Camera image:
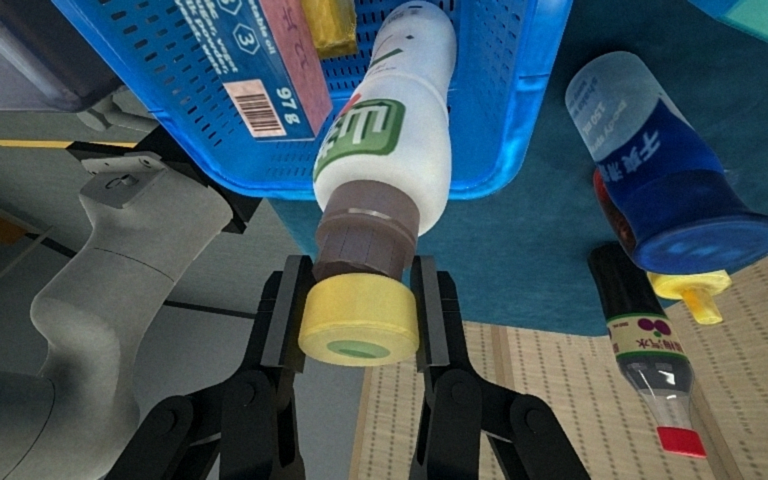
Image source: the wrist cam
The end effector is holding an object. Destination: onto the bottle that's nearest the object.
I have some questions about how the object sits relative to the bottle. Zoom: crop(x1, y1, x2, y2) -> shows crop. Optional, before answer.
crop(280, 200, 470, 390)
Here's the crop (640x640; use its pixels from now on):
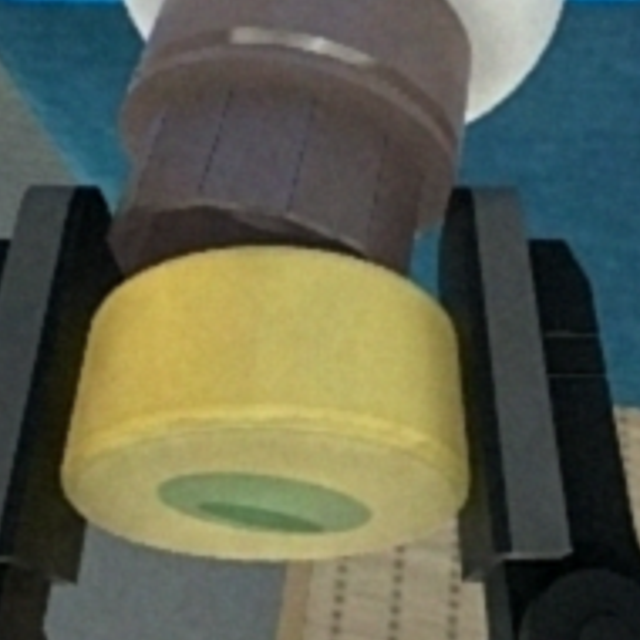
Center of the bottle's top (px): [256, 279]
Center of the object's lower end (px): [276, 340]
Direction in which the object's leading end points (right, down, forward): [-0.01, -0.76, 0.65]
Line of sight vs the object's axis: 62°
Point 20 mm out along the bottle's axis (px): [210, 459]
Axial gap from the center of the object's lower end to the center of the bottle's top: 5 mm
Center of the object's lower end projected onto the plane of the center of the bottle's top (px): [286, 296]
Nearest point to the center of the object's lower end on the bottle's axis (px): [244, 323]

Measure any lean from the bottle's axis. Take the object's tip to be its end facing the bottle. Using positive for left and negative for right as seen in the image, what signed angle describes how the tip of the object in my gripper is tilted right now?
9°

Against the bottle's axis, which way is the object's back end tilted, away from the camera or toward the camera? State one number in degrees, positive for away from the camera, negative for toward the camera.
-8

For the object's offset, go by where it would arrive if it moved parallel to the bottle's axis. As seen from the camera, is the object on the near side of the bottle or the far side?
far
